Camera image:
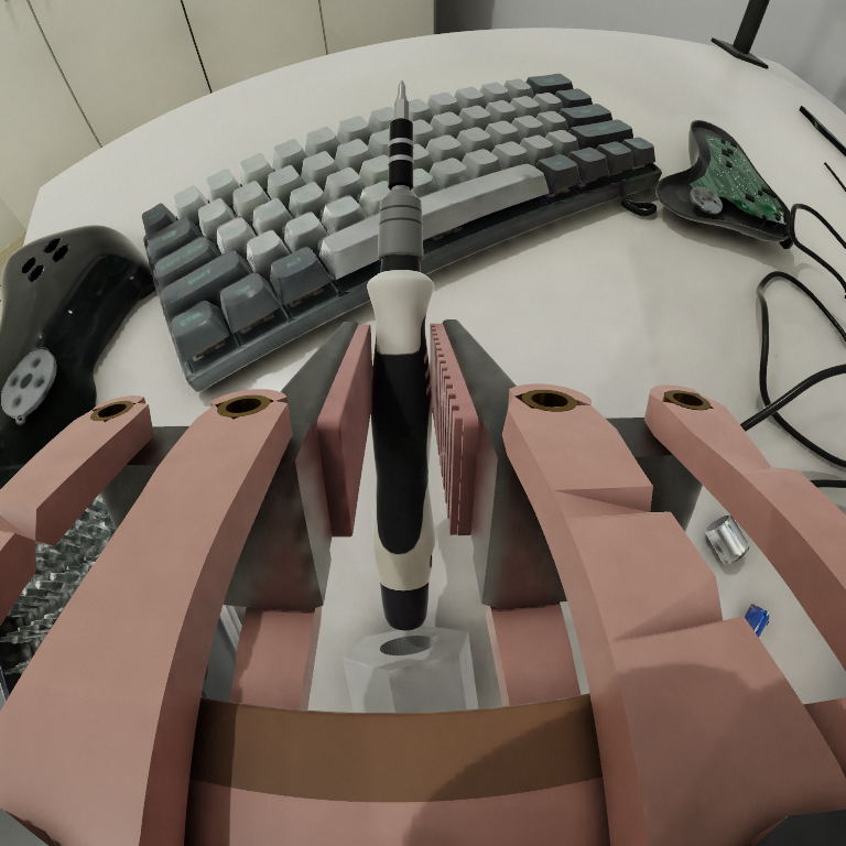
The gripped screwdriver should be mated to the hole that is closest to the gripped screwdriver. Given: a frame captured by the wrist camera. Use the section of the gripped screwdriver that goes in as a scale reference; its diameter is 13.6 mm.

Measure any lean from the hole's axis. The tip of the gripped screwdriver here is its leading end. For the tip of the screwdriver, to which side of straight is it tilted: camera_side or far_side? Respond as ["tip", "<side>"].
["tip", "far_side"]

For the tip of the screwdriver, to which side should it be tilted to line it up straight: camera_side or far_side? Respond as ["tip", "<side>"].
["tip", "camera_side"]

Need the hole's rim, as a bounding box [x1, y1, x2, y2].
[379, 635, 435, 655]

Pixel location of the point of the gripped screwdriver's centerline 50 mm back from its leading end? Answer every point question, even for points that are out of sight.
[402, 452]

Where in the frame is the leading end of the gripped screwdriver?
[405, 624]

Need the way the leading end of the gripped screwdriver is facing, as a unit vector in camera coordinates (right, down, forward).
[0.01, 0.99, 0.11]

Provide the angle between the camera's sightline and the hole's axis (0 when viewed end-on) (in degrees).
70°

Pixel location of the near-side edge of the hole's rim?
[408, 654]

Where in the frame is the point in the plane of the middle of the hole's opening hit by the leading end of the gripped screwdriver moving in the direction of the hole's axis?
[408, 642]

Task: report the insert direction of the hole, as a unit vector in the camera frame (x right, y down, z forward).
[0.14, 0.98, -0.16]

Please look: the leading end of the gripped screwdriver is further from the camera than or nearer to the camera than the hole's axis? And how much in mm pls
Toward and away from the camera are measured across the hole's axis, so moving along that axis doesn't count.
further, 1.9 mm

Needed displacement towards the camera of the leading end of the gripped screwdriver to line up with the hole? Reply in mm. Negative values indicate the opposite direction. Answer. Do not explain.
1.9

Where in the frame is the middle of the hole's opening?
[407, 645]

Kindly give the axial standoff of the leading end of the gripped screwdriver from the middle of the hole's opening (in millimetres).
5.7 mm

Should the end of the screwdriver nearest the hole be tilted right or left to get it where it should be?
right

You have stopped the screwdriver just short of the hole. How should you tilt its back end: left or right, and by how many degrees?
Left, 6°

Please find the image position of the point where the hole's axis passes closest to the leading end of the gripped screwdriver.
[404, 626]
